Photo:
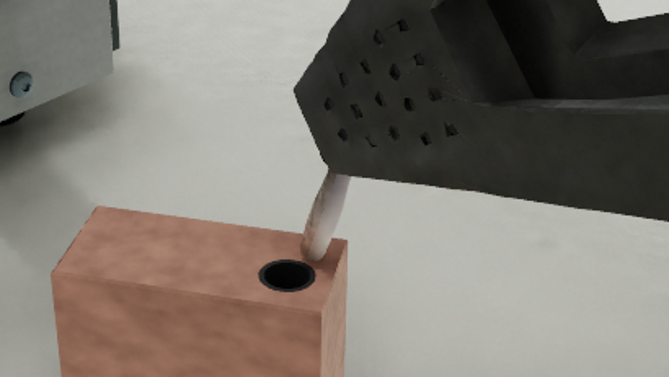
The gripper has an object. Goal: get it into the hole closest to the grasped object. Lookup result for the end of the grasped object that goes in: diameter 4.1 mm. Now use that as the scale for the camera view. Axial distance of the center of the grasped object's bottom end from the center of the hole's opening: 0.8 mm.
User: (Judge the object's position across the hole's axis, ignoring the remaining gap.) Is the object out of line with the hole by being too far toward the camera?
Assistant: No
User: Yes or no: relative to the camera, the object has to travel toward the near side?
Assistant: Yes
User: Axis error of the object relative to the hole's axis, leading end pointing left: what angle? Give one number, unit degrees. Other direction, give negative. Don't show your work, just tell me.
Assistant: 14
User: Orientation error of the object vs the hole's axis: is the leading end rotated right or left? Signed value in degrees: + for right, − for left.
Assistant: -14
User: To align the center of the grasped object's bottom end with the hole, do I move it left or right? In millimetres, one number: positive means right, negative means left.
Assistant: -3
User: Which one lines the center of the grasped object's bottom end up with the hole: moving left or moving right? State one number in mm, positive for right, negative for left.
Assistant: -3
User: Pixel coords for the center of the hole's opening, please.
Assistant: (287, 275)
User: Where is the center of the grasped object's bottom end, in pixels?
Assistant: (310, 256)
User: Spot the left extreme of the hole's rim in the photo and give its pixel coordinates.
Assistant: (263, 275)
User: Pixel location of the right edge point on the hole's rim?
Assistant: (310, 275)
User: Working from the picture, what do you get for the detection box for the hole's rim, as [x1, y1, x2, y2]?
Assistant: [263, 262, 310, 288]
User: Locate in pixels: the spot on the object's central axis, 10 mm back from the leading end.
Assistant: (329, 195)
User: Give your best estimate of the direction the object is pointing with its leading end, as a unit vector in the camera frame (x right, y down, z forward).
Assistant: [-0.19, 0.84, 0.50]
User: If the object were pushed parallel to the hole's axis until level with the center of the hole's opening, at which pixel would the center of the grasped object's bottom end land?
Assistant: (310, 260)
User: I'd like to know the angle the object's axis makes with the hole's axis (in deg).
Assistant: 14°
